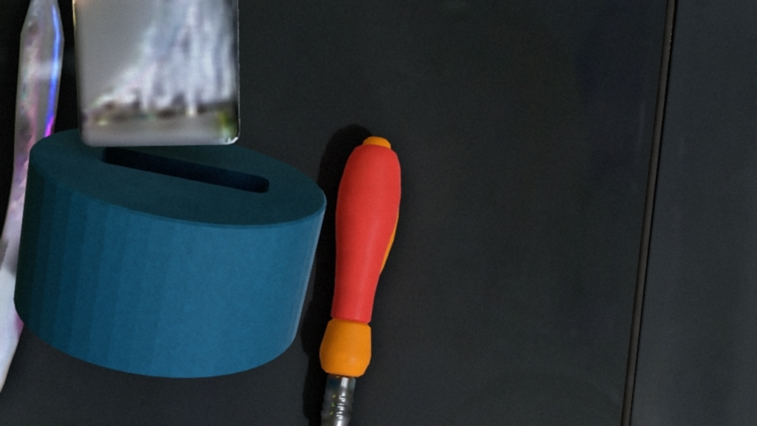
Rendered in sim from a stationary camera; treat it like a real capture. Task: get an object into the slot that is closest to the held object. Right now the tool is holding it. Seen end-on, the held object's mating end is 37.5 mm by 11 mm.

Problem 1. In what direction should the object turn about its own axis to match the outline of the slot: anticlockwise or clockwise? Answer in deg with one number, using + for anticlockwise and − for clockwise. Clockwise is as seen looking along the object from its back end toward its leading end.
-1
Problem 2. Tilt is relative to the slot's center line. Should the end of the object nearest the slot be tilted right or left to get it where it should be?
left
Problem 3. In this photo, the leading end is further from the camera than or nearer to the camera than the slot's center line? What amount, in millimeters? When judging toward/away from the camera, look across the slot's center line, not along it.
Further, 2 mm
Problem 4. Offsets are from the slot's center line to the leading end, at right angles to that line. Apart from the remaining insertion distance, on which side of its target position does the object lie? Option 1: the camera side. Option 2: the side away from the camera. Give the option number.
2
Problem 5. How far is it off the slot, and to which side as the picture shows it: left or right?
7 mm to the left
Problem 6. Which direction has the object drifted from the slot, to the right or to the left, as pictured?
It has drifted to the left.
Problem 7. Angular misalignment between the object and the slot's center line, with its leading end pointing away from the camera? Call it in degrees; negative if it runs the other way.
-16
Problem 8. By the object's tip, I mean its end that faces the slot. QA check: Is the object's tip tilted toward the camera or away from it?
The tip is tilted 16° toward the camera.
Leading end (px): [161, 146]
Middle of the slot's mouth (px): [186, 169]
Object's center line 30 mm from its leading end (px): [157, 19]
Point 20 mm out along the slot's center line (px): [200, 90]
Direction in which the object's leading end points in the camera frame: [0.01, 1.00, 0.08]
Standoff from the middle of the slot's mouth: 4 mm
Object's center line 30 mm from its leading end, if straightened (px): [181, 22]
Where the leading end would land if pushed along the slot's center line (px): [158, 162]
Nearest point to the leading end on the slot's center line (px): [189, 153]
